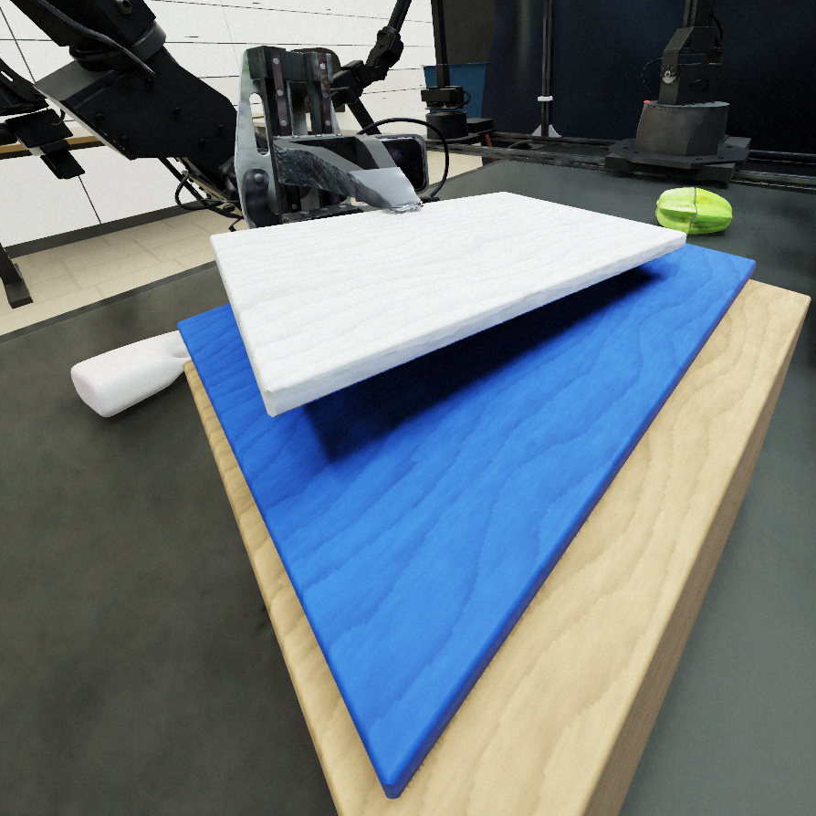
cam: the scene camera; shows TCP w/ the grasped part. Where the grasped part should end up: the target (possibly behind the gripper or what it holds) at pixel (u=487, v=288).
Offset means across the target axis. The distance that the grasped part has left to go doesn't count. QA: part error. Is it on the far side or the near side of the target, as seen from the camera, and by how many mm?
Far side, 3 mm

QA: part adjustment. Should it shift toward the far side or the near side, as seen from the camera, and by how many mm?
Near side, 3 mm

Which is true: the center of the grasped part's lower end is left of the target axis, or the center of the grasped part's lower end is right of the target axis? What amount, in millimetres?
Left, 11 mm

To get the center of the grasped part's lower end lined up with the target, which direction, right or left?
Right

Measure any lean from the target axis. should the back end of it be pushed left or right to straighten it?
left

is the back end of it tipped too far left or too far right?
right

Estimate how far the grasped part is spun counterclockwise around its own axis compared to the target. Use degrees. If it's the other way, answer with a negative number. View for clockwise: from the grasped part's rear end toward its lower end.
-7

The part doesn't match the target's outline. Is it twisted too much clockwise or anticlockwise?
clockwise

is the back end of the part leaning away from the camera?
yes

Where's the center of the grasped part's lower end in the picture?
[453, 249]

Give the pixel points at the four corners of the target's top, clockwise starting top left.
[173, 322], [506, 197], [758, 259], [384, 801]

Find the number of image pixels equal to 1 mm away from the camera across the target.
1.5

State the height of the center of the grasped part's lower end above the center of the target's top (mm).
15 mm

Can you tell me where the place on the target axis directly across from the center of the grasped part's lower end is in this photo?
[485, 251]

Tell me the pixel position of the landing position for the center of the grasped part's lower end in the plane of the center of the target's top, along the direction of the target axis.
[456, 286]
